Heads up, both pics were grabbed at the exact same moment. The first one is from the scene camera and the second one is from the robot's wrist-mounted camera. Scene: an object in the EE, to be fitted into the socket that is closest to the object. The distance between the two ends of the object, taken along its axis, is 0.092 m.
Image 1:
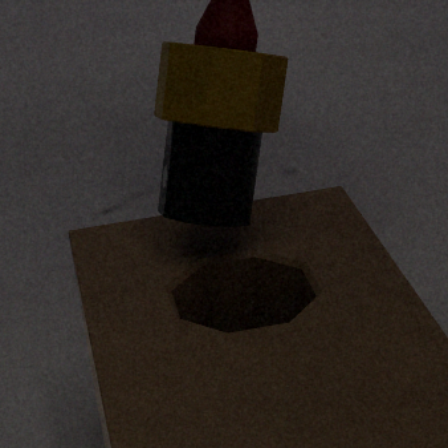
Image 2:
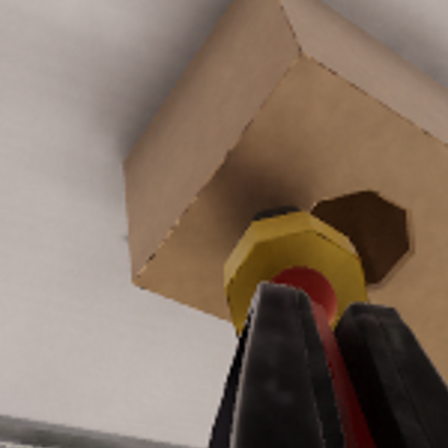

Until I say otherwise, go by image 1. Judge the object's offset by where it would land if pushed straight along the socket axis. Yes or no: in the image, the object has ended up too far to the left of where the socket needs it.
Yes

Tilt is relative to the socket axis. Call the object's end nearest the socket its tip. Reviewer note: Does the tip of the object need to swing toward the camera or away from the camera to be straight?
The tip needs to swing 19° away from the camera.

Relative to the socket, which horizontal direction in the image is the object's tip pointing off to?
Left

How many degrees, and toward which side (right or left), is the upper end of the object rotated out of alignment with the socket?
12° to the right

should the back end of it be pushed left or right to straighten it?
left

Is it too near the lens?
No

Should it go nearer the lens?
Yes
